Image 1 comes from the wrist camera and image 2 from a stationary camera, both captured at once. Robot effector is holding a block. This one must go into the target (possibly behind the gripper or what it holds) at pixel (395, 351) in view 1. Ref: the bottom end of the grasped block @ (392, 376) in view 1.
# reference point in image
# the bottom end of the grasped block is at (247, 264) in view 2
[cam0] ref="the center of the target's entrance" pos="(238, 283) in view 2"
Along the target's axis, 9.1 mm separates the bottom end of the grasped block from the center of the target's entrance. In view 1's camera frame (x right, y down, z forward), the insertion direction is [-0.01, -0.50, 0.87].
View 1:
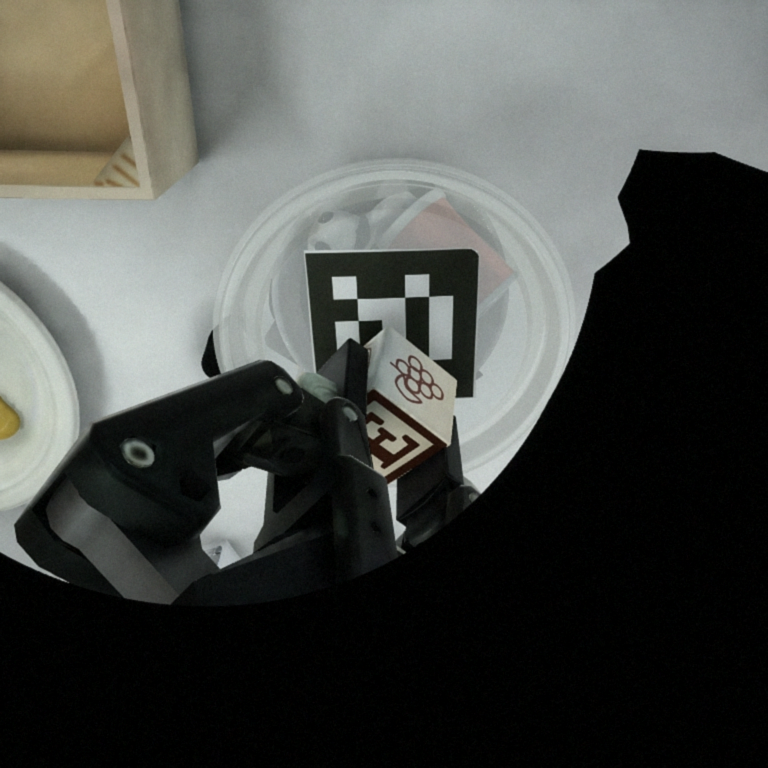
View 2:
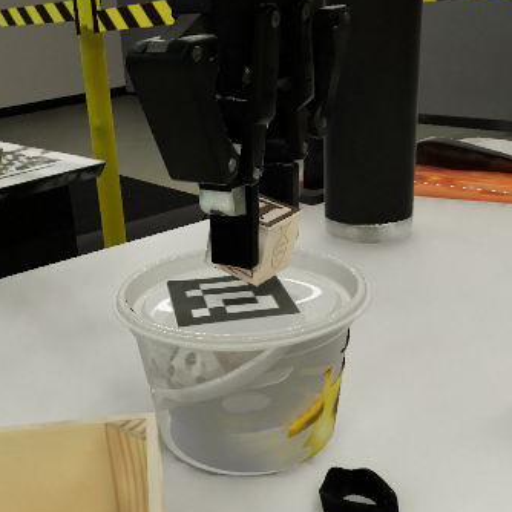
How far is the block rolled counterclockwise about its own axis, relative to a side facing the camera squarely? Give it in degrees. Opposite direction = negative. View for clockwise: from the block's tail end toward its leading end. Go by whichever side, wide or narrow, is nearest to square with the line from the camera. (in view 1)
-32
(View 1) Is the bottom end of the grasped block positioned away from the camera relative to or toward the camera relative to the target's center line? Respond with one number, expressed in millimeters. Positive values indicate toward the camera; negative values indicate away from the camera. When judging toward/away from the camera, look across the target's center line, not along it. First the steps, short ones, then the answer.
View 1: leading end at (392, 376), target at (395, 351)
View 2: leading end at (247, 264), target at (238, 283)
Let g be the gap along the axis, d the offset away from view 1's camera, and s the offset to the right in view 1
s ≈ -1.1 mm
In view 1 it looks 8.1 mm out along the axis: 0.45 g + 0.89 d + 0.01 s = 8.1
In view 2 it looks 8.4 mm out along the axis: 0.93 g + 0.07 d + 0.36 s = 8.4
Solving: g = 9.1 mm, d = 4.5 mm
=> -4.5
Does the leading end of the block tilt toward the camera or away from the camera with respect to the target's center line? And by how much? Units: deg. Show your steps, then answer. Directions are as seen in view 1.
Leading end at (392, 376)
20 mm back along its center line: (383, 419)
If it were straight, that would be at (394, 409)
The difference has a component of 10.0 px away from the camera
At about 2.84 px/mm, that's 10.0 / 2.84 = 3.5 mm
Its tail end leans asin(3.5 / 20) = 10° that way, so its leading end points toward the camera
=> toward, 10°
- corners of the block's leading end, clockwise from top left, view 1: (329, 373), (388, 323), (458, 379), (396, 423)
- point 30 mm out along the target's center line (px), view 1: (397, 398)
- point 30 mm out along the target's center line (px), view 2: (235, 222)
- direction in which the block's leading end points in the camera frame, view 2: [-0.08, 0.84, 0.53]
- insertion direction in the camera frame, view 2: [0.11, 0.91, 0.39]
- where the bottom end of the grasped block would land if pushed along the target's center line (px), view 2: (247, 282)
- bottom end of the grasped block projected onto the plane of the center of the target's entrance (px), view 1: (392, 363)
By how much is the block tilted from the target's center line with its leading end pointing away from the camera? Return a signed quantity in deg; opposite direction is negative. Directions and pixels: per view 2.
+8
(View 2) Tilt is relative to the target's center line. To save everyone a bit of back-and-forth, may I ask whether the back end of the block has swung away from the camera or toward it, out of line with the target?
Toward
